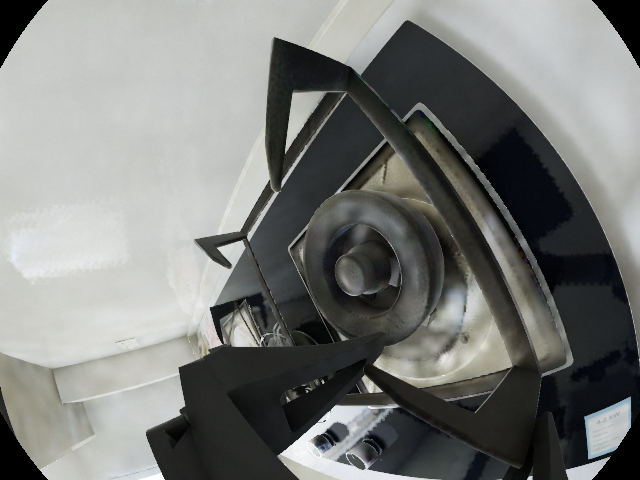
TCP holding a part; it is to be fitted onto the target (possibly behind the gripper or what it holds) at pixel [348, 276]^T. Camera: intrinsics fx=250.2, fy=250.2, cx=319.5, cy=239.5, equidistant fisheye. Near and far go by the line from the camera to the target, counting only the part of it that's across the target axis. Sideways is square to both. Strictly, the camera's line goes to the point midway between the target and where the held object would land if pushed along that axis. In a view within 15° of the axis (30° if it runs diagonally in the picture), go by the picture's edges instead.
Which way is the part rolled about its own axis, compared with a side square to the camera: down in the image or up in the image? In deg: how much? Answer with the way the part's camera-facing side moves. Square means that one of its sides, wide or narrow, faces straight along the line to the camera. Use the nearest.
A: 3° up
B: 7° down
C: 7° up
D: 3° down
C
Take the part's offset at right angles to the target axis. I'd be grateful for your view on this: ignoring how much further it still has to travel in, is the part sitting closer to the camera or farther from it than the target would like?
farther
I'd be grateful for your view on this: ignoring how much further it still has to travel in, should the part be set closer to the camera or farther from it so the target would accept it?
closer
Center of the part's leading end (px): [333, 282]
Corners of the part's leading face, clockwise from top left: [348, 64], [543, 377], [321, 404], [239, 232]
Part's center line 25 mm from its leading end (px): [308, 292]
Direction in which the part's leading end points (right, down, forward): [0.73, -0.17, 0.67]
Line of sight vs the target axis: 44°
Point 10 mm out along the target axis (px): [339, 279]
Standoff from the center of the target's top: 6.3 mm
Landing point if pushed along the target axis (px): [339, 279]
